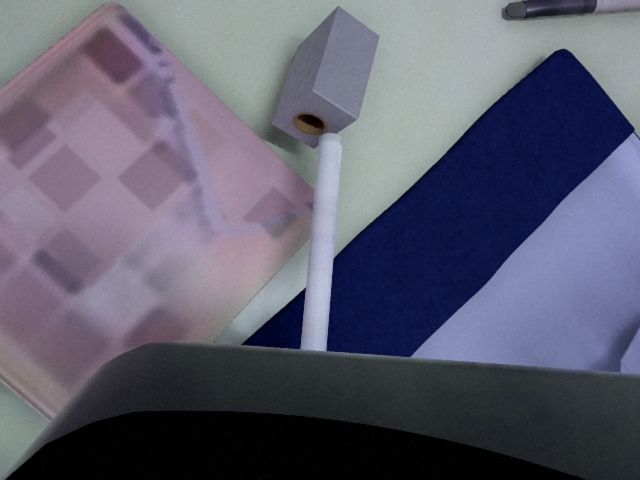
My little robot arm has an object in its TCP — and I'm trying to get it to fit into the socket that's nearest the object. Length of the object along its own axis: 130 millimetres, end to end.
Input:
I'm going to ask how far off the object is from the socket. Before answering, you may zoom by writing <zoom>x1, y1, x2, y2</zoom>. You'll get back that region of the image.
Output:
<zoom>270, 110, 400, 240</zoom>
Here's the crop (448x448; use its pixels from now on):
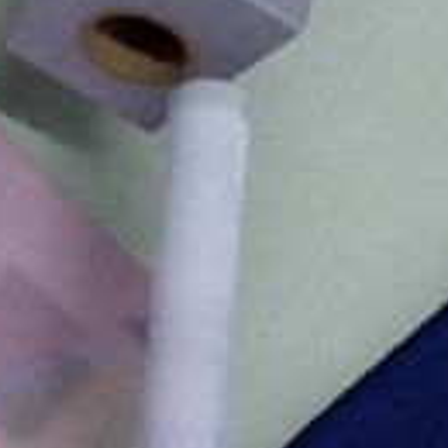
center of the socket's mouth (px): (137, 48)
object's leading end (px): (210, 90)
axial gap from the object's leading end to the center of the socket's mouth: 2.8 mm
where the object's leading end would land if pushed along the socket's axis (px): (217, 65)
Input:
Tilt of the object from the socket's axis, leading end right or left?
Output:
left
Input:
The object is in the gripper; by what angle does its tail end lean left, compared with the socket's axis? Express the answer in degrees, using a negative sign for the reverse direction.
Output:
-10
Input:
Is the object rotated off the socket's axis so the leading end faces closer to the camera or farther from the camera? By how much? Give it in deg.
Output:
closer, 9°
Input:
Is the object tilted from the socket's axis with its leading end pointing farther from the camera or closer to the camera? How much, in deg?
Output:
closer, 9°
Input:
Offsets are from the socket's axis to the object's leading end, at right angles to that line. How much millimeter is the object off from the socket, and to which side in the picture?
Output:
7.5 mm to the right
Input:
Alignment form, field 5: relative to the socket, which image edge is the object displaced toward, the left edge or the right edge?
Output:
Right edge
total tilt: 13°
